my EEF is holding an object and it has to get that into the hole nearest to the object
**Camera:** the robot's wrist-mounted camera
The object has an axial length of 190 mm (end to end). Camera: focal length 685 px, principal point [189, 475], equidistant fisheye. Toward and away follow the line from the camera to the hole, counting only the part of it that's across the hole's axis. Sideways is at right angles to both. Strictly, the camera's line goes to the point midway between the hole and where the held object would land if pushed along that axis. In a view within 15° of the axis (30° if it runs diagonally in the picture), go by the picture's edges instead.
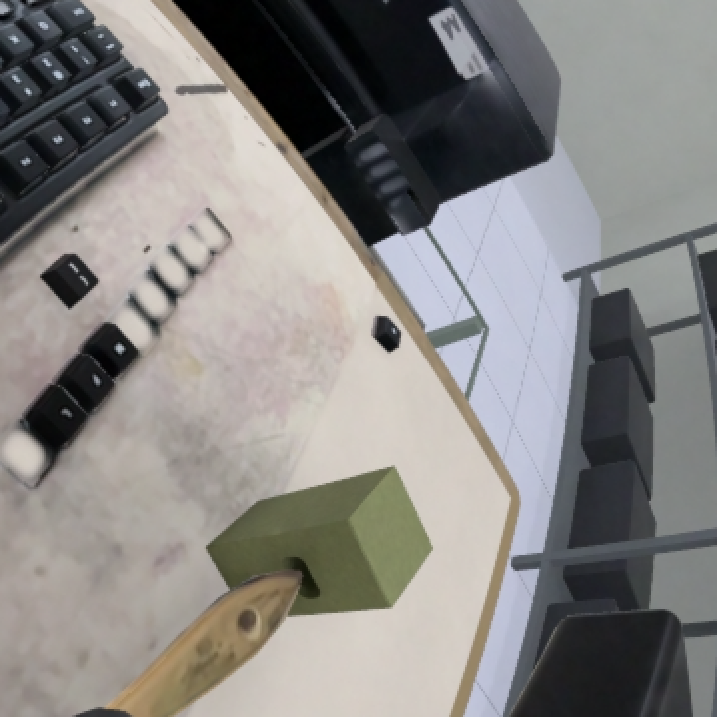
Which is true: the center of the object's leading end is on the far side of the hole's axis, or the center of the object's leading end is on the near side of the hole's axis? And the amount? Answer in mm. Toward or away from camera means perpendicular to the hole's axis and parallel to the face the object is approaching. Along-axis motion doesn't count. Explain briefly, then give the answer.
Leading end at [297, 573], hole at [300, 577]
Gap along the axis ≈ 2.1 mm
Pushed straight in, it lands at [300, 570]
Its miss has a component of 5.2 px to the near side
Scale that way ≈ 1.77 px/mm
Offset = 5.2 / 1.77 = 2.9 mm
=> 2.9 mm to the near side
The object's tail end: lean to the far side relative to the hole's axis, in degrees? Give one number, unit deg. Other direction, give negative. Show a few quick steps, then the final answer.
Leading end at [297, 573]
50 mm back along its center line: [208, 653]
If it were straight, that would be at [212, 662]
The difference has a component of 4.0 px to the near side
At about 1.57 px/mm, that's 4.0 / 1.57 = 2.5 mm
Its tail end leans asin(2.5 / 50) = 3° that way, so its leading end points to the far side
=> -3
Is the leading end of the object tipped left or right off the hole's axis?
right
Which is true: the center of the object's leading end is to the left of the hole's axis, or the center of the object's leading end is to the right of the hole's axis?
left
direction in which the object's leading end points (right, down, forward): [0.65, -0.41, 0.64]
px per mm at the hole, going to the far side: 1.8
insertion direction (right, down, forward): [0.62, -0.48, 0.62]
